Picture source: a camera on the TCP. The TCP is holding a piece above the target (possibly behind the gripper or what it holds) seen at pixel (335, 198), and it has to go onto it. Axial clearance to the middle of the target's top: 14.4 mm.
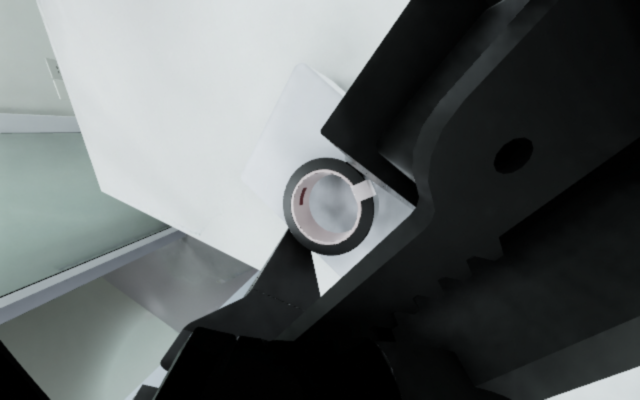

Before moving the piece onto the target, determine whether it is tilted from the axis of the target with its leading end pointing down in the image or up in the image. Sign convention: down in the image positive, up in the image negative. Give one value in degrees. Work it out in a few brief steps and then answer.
Leading end at [335, 203]
20 mm back along its center line: [323, 207]
If it were straight, that would be at [324, 215]
The difference has a component of 7.6 px up in the image
At about 1.67 px/mm, that's 7.6 / 1.67 = 4.6 mm
Its back end leans asin(4.6 / 20) = 13° that way, so its leading end points down in the image
Answer: 13
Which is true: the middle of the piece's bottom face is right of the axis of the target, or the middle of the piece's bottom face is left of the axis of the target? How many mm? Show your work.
Leading end at [335, 203], target at [335, 198]
Gap along the axis ≈ 14.4 mm
Pushed straight on, it lands at [341, 196]
Its miss has a component of 6.5 px right
Scale that way ≈ 1.35 px/mm
Offset = 6.5 / 1.35 = 4.8 mm
Answer: right, 4.8 mm
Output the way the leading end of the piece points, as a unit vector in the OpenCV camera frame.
[0.41, -0.09, 0.91]
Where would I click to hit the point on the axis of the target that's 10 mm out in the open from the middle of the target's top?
[330, 202]
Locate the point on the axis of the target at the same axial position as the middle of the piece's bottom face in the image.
[328, 205]
